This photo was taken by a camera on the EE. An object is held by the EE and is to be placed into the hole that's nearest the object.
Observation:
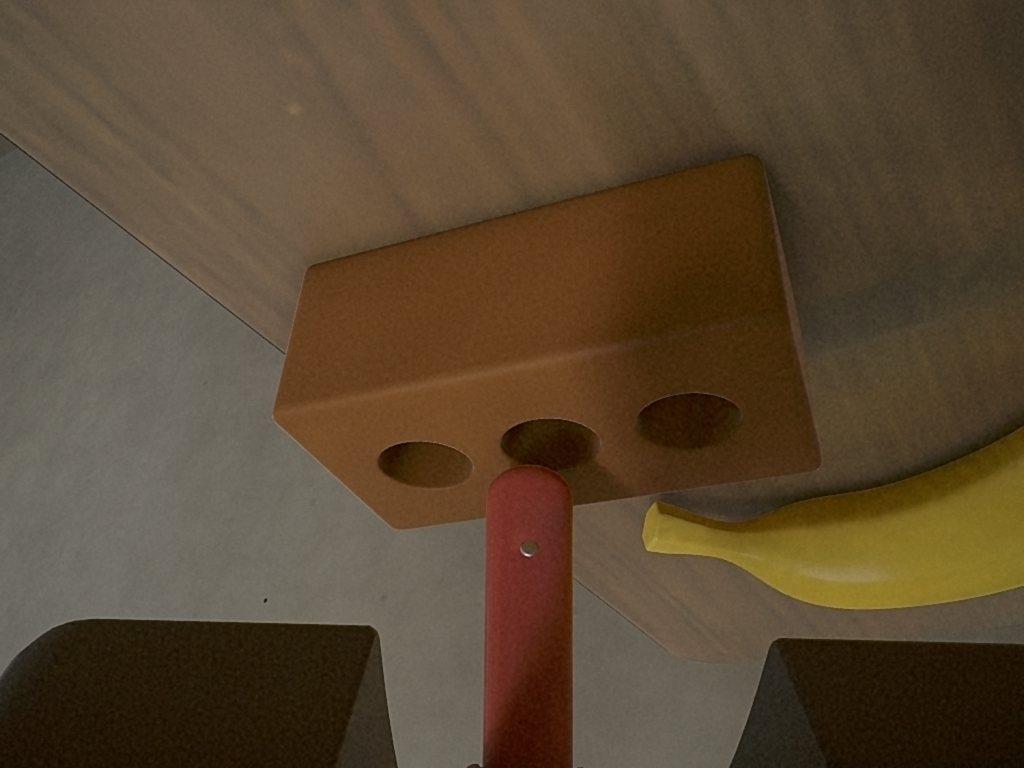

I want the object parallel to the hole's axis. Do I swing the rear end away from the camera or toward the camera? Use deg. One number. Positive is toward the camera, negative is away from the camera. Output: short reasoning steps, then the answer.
If it were straight, the object would be seen about 61° from end-on
It's seen about 64° from end-on
Its rear end leans 64 - 61 = 3° away from the camera, so its leading end points toward the camera
Answer: 3
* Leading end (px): (529, 471)
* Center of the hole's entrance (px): (550, 445)
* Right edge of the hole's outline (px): (601, 446)
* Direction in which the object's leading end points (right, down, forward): [0.02, -0.86, 0.52]
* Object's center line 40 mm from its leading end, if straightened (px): (525, 675)
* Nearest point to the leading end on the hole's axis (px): (550, 472)
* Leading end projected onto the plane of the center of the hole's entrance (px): (530, 445)
